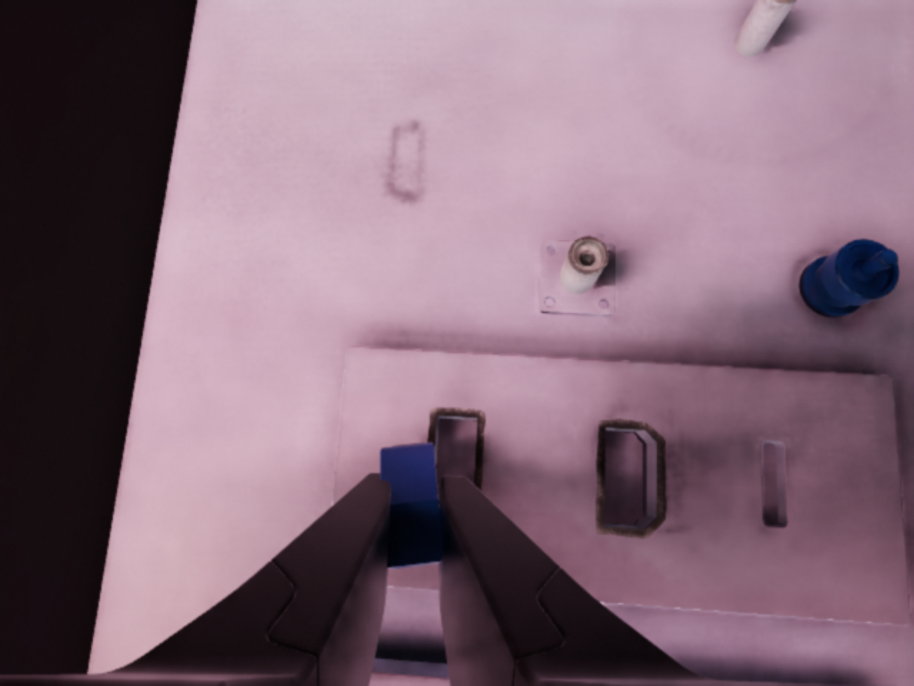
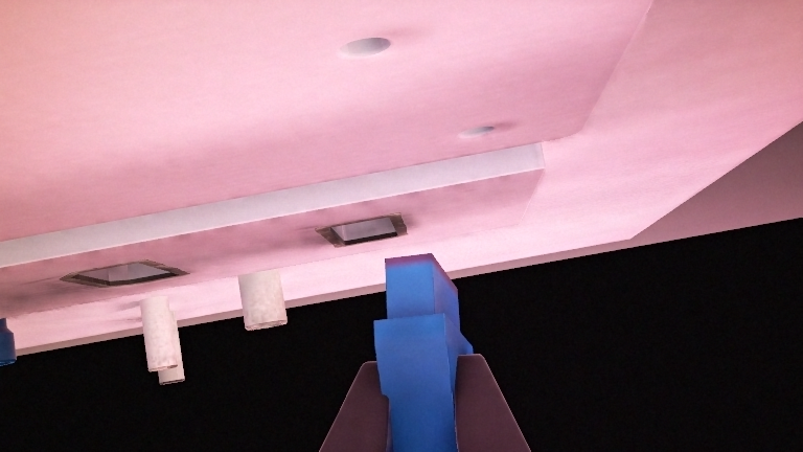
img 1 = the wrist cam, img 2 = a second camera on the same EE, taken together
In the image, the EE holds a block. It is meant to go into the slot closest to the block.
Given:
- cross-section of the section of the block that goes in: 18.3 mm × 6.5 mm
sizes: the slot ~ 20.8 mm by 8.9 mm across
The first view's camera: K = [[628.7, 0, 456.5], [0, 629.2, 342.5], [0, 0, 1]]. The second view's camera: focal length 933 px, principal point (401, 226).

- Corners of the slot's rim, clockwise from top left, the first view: (436, 414), (478, 417), (472, 518), (429, 515)

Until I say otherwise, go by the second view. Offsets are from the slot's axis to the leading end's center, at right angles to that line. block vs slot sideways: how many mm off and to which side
7.2 mm, right

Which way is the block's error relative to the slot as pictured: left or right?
Right
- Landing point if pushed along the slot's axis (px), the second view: (412, 217)
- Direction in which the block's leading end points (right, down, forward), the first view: [-0.07, -0.02, 1.00]
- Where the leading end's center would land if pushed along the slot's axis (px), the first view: (416, 489)

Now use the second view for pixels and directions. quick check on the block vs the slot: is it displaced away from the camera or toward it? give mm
toward the camera, 5.7 mm
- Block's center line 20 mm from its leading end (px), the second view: (430, 416)

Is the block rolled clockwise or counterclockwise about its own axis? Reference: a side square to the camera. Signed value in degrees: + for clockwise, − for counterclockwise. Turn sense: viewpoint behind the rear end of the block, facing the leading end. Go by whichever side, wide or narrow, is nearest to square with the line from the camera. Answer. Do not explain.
-12
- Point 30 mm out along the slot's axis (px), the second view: (400, 433)
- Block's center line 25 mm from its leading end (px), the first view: (412, 530)

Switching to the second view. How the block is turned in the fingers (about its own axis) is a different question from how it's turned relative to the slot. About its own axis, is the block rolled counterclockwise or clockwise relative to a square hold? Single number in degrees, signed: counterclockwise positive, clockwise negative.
+8
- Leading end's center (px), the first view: (412, 490)
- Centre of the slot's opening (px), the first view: (454, 465)

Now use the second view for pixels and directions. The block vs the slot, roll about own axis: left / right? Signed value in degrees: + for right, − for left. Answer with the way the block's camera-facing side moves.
-9

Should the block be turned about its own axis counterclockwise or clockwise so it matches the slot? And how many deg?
Clockwise, 9°

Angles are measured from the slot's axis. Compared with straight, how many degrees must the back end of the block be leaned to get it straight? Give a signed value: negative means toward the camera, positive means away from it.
+12°

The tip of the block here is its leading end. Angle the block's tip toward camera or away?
toward
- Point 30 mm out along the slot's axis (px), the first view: (446, 463)
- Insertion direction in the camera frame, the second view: [-0.17, -0.97, 0.14]
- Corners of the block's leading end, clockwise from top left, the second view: (384, 258), (431, 252), (457, 289), (415, 293)

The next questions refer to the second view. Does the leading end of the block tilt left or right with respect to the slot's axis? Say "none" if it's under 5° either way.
Right

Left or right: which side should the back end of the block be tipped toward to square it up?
Right
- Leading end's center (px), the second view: (423, 274)
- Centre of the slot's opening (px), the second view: (365, 232)

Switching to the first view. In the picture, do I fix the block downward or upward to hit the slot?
Fix it upward in the picture.

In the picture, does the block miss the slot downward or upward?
It misses downward in the picture.
